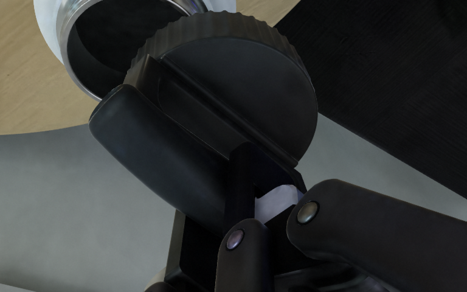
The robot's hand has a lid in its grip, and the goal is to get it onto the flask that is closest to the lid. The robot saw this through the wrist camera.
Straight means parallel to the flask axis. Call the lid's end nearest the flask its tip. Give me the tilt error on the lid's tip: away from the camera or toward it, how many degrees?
Away from the camera, 5.5°
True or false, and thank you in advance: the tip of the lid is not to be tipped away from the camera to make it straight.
True
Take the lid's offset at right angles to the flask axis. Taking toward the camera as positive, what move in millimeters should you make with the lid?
3 mm
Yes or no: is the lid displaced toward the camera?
No
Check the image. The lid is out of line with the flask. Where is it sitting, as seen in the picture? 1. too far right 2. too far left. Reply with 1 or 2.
1
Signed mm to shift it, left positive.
30 mm
